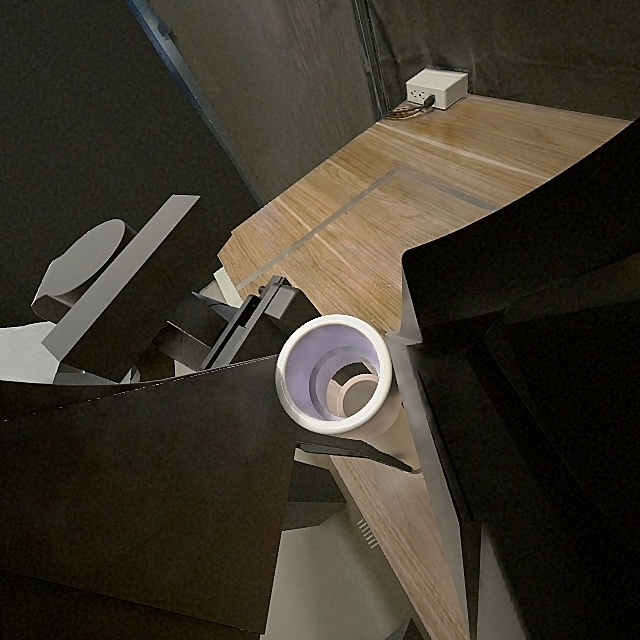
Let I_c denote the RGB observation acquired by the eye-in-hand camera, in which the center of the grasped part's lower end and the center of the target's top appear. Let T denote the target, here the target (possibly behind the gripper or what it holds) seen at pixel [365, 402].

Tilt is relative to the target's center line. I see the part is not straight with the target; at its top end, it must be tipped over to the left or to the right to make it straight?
It must be tipped to the left.

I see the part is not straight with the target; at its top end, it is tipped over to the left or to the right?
It is tipped to the right.

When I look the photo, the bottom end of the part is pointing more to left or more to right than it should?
left

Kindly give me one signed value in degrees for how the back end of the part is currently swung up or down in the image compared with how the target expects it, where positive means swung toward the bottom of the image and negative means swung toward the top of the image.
+7.8°
